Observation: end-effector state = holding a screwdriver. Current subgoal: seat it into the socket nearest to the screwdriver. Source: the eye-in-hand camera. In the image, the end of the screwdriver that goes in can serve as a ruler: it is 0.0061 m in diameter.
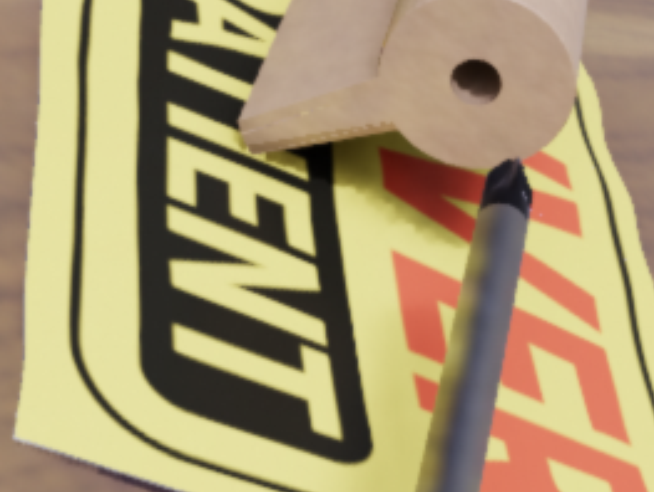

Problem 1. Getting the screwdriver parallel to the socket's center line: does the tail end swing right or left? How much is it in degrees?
1° right
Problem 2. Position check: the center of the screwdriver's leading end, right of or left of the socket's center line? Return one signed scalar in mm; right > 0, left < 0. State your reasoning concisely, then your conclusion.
Leading end at (514, 162), socket at (475, 82)
Gap along the axis ≈ 21.0 mm
Pushed straight in, it lands at (528, 84)
Its miss has a component of 51.6 px right
Scale that way ≈ 7.75 px/mm
Offset = 51.6 / 7.75 = 6.7 mm
Answer: +6.7
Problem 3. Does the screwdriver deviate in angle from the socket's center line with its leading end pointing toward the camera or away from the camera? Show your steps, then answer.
Leading end at (514, 162)
50 mm back along its center line: (460, 421)
If it were straight, that would be at (472, 408)
The difference has a component of 15.9 px away from the camera
At about 8.3 px/mm, that's 15.9 / 8.3 = 1.9 mm
Its tail end leans asin(1.9 / 50) = 2° that way, so its leading end points toward the camera
Answer: Toward
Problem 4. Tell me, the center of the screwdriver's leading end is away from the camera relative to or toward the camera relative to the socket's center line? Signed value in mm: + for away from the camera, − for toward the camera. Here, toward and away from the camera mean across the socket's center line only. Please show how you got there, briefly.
Leading end at (514, 162), socket at (475, 82)
Gap along the axis ≈ 21.0 mm
Pushed straight in, it lands at (528, 84)
Its miss has a component of 8.7 px toward the camera
Scale that way ≈ 6.87 px/mm
Offset = 8.7 / 6.87 = 1.3 mm
Answer: -1.3
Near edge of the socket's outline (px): (480, 59)
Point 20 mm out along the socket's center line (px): (459, 156)
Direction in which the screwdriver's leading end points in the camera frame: [0.18, -0.45, 0.87]
